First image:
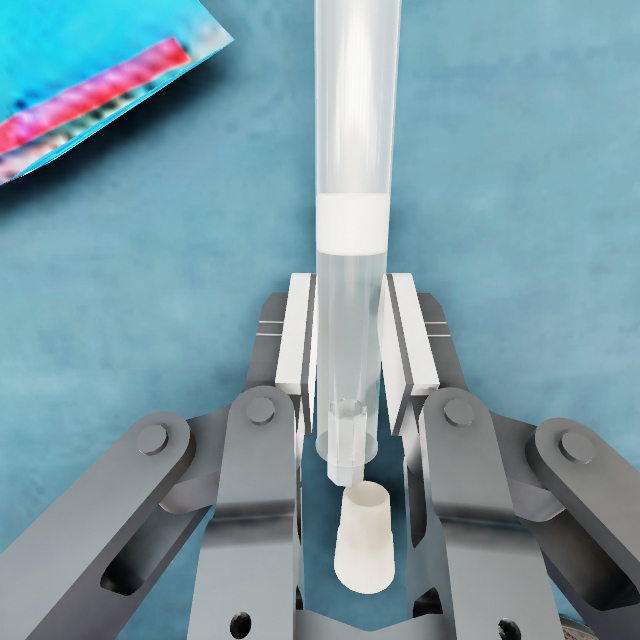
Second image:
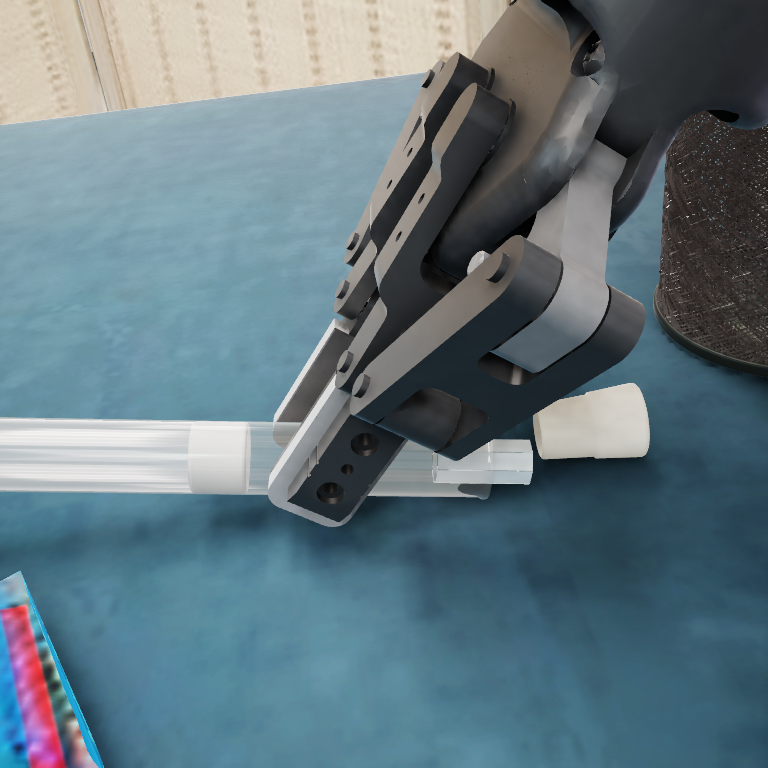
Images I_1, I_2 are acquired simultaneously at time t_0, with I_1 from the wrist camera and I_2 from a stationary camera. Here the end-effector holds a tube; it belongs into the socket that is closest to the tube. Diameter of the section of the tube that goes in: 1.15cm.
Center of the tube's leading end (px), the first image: [346, 473]
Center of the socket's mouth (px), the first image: [366, 493]
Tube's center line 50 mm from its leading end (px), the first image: [349, 330]
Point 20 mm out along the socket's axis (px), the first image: [368, 434]
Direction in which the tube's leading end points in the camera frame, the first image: [0.00, 0.94, 0.33]
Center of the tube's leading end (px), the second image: [527, 461]
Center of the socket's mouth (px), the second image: [537, 432]
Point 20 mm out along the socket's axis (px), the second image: [462, 441]
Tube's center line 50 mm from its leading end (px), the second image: [335, 459]
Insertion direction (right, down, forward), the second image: [0.99, -0.13, -0.02]
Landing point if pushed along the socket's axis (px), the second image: [542, 460]
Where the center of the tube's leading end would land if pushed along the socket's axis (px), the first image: [345, 484]

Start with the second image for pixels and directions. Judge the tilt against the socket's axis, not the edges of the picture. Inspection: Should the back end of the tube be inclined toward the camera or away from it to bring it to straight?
The back end should be inclined 7° away from the camera.

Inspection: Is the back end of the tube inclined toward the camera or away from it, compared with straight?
The back end is inclined 7° toward the camera.

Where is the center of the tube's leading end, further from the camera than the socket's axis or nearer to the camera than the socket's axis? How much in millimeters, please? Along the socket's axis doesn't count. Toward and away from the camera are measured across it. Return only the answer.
Nearer, 2.2 mm

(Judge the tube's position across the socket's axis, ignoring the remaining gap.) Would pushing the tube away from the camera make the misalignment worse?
No
